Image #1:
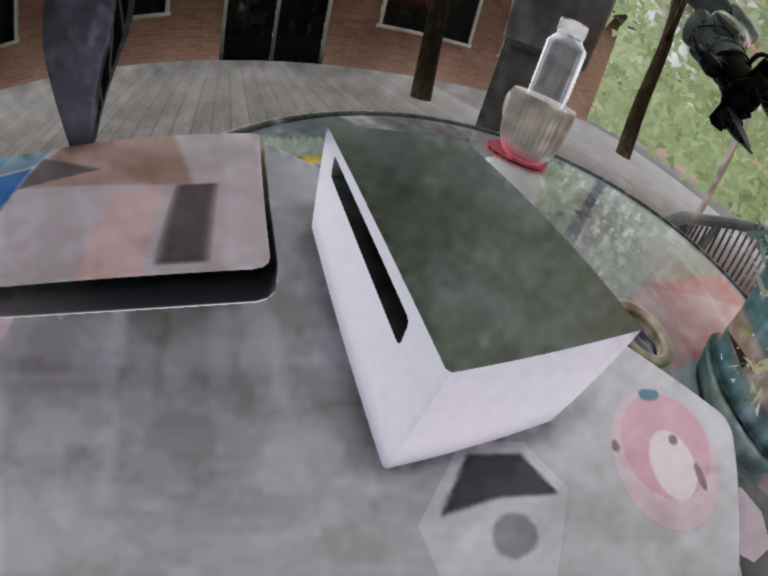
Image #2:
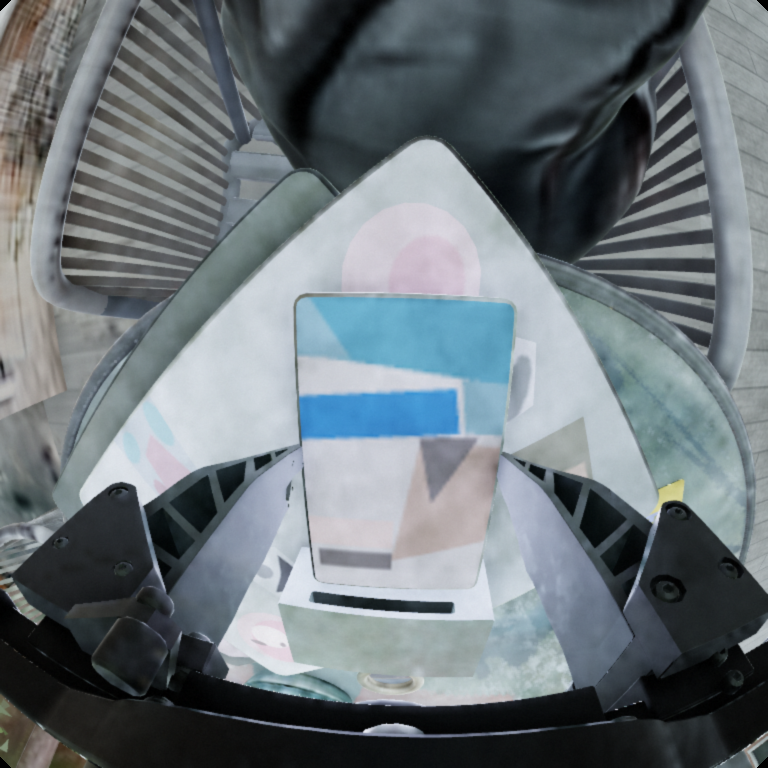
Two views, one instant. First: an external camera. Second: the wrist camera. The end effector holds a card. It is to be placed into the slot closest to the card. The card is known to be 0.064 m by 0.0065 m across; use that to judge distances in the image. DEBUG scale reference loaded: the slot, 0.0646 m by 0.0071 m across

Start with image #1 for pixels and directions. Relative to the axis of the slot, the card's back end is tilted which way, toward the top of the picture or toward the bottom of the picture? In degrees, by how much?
Down, 1°
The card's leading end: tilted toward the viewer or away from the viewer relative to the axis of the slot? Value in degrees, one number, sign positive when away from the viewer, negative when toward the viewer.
0
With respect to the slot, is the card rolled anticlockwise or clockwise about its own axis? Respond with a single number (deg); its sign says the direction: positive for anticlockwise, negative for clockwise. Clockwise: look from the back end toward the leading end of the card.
+2
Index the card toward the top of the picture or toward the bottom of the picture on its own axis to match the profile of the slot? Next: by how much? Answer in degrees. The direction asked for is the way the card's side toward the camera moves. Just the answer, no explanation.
Down, 2°
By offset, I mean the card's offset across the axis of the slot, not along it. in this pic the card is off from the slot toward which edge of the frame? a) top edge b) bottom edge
a
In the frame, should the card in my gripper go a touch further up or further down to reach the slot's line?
down
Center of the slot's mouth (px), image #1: (358, 226)
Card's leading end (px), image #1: (267, 191)
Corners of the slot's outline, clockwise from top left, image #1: (334, 155), (409, 321), (398, 346), (330, 176)
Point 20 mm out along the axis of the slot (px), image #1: (272, 226)
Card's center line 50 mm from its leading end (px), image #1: (61, 205)
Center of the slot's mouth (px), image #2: (381, 604)
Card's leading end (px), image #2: (394, 584)
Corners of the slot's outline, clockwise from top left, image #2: (311, 590), (454, 602), (455, 613), (308, 601)
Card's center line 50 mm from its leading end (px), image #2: (399, 477)
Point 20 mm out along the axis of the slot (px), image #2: (382, 574)
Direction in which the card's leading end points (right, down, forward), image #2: [-0.02, 0.96, 0.27]
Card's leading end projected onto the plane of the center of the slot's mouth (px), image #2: (392, 615)
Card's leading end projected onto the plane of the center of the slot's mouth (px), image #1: (357, 193)
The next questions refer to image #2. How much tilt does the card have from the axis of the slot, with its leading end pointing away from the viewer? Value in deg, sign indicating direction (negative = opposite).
-1
